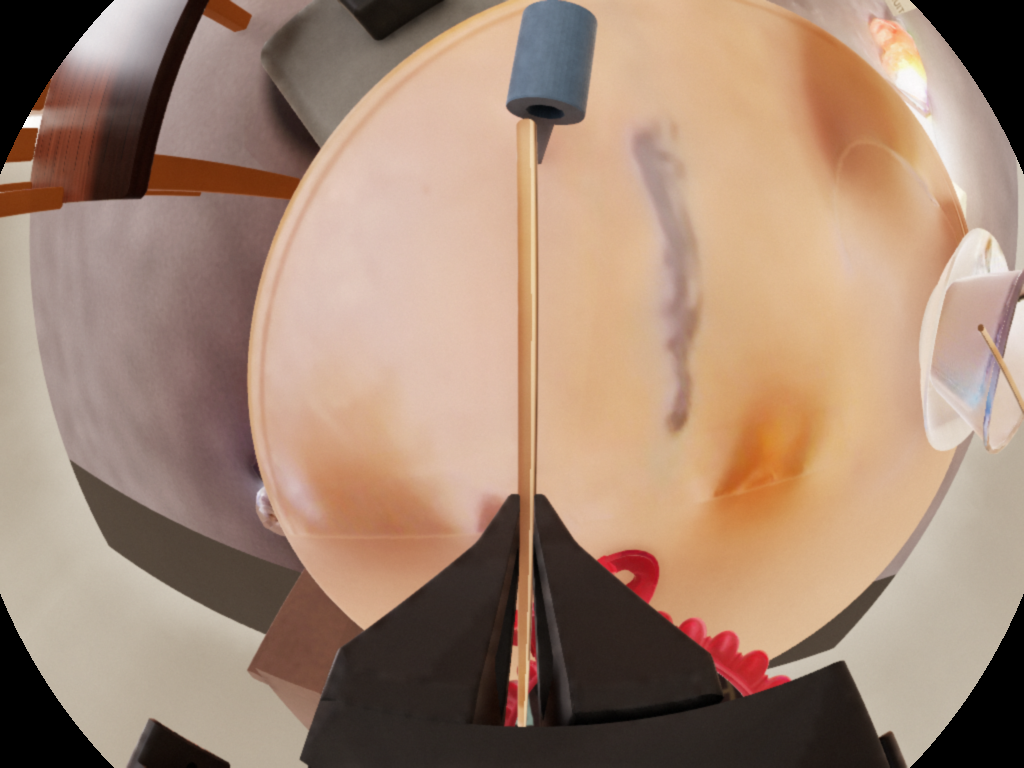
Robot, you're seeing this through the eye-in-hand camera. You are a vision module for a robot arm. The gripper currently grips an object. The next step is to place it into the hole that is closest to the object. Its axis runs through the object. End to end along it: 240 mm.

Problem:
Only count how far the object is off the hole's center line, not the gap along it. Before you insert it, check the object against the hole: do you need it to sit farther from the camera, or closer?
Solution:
Closer
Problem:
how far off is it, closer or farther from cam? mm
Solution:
farther, 6.2 mm
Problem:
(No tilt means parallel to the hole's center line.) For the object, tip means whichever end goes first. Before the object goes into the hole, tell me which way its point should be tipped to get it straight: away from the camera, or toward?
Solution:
Toward
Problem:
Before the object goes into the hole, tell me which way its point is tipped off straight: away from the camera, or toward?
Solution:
Away
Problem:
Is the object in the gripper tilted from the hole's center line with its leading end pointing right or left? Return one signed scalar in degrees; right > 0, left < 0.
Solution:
-8.4
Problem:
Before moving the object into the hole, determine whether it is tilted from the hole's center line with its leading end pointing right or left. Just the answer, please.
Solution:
Left
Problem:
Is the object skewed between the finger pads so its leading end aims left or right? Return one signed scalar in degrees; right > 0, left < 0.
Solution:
-0.1
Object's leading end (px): [526, 122]
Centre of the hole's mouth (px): [545, 112]
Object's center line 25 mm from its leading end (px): [527, 201]
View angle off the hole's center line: 69.4°
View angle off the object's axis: 60.4°
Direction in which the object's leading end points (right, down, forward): [0.00, -0.99, -0.17]
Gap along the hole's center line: 1.8 mm
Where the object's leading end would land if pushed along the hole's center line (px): [527, 116]
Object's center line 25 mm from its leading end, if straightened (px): [513, 204]
